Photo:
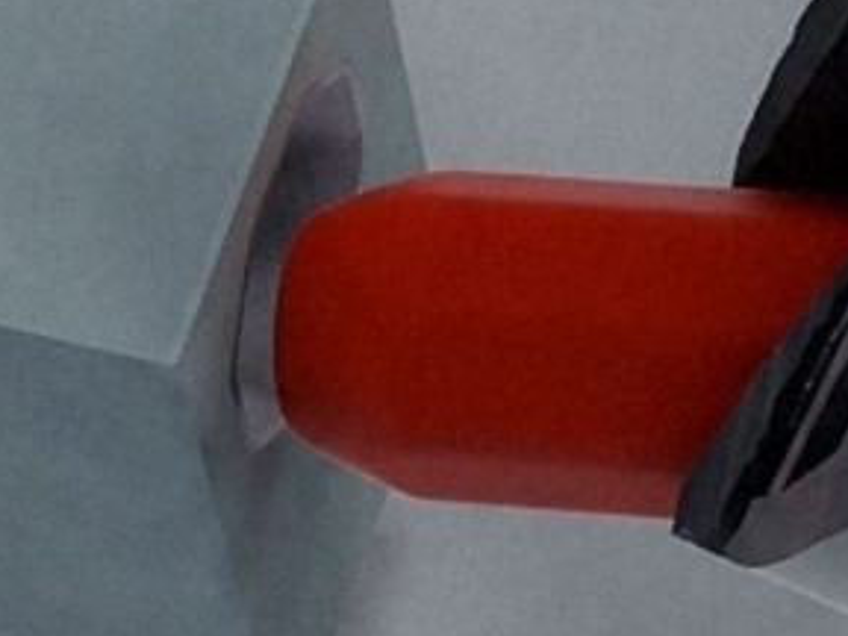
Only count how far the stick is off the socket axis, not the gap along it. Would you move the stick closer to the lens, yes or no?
No
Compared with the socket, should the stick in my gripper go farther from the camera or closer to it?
It should go farther from the camera.
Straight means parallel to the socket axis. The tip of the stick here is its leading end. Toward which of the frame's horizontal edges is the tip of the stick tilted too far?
Toward the bottom edge
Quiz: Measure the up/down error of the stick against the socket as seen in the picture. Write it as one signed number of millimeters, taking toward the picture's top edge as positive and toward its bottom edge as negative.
-4 mm
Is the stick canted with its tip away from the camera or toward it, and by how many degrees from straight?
Tip away from the camera, 2.3°
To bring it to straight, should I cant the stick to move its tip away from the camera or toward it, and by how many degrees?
Tip toward the camera, 2.3°
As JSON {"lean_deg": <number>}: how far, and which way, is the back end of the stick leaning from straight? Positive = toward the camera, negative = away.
{"lean_deg": 2.3}
